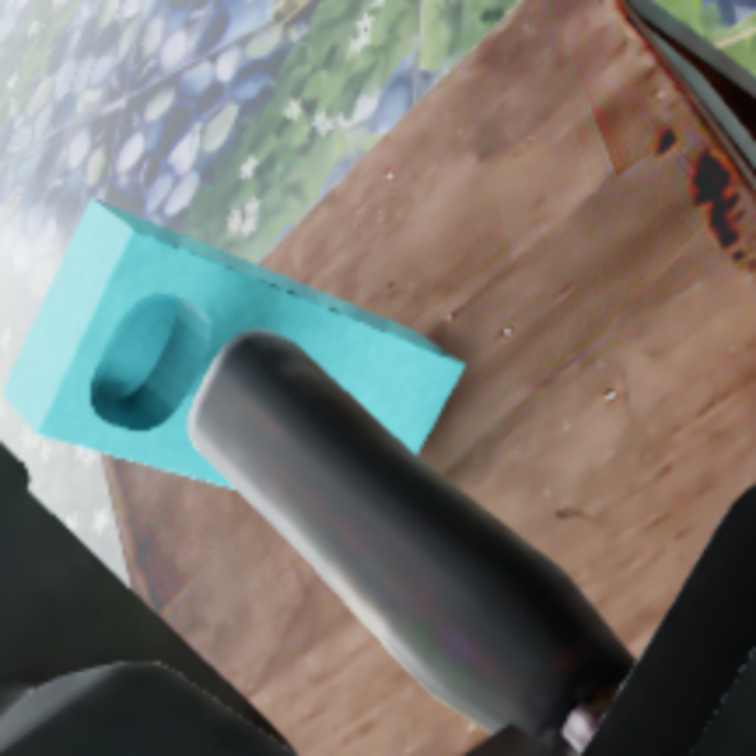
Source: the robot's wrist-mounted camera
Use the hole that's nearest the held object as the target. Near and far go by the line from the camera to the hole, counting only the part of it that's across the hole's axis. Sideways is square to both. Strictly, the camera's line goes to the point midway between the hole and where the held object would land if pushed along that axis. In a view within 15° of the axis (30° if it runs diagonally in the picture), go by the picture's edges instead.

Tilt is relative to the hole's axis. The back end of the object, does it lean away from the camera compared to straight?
No
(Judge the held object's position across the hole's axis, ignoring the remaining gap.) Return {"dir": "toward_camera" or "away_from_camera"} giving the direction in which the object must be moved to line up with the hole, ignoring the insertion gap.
{"dir": "toward_camera"}
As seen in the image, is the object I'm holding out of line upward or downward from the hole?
upward
